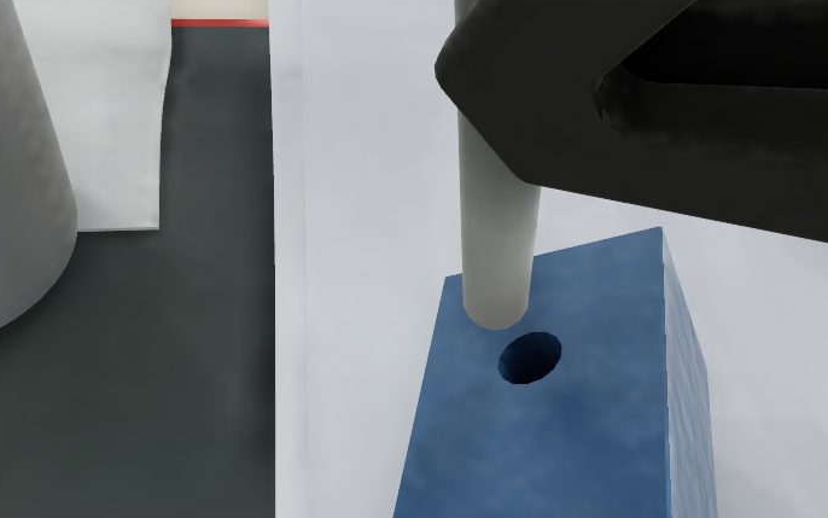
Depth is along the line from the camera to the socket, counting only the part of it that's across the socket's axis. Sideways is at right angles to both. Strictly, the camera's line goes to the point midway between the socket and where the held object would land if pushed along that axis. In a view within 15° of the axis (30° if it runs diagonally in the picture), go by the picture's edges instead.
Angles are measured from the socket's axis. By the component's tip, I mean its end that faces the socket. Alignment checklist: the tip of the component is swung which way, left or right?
left

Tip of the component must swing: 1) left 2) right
2

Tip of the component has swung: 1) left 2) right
1

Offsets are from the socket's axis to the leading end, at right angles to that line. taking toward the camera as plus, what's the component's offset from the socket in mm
-3 mm

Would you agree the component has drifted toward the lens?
No

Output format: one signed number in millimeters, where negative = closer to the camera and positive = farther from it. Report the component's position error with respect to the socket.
3

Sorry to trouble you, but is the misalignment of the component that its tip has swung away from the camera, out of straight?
Yes

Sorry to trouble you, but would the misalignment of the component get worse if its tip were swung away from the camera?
Yes
